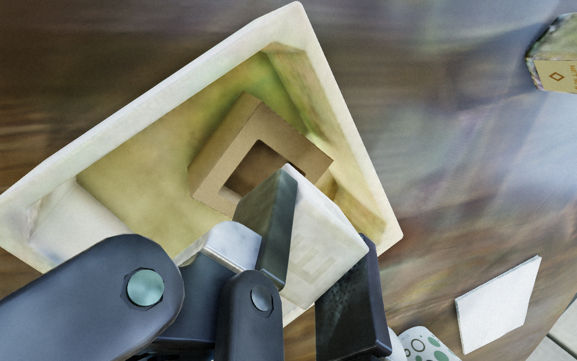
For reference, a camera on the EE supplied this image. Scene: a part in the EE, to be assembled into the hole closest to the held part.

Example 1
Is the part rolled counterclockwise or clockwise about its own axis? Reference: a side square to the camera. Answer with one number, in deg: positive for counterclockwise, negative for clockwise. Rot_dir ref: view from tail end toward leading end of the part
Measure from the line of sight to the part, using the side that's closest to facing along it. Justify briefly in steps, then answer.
Across its leading end, its midline runs from (262, 238) to (314, 185)
Square to the camera, that would run from (251, 225) to (323, 198)
So it's rolled about 28° counterclockwise
So: +28

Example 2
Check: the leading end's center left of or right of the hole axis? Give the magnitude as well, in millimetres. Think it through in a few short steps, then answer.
Leading end at (287, 212), hole at (263, 183)
Gap along the axis ≈ 30.5 mm
Pushed straight in, it lands at (266, 182)
Its miss has a component of 3.1 px right
Scale that way ≈ 2.02 px/mm
Offset = 3.1 / 2.02 = 1.5 mm
So: right, 1.5 mm

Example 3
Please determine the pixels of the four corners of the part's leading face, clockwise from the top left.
(286, 161), (339, 206), (288, 256), (233, 218)

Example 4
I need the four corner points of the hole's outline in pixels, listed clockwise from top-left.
(258, 138), (306, 174), (268, 222), (216, 193)

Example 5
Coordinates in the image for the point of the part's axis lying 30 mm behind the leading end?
(305, 259)

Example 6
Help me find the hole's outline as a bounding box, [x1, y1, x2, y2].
[216, 138, 306, 222]

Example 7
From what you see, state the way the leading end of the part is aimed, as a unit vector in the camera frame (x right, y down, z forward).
[-0.18, -0.37, 0.91]

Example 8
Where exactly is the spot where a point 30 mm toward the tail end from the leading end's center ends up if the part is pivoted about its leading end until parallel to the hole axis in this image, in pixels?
(320, 258)

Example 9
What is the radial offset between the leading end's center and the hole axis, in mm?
1.6 mm
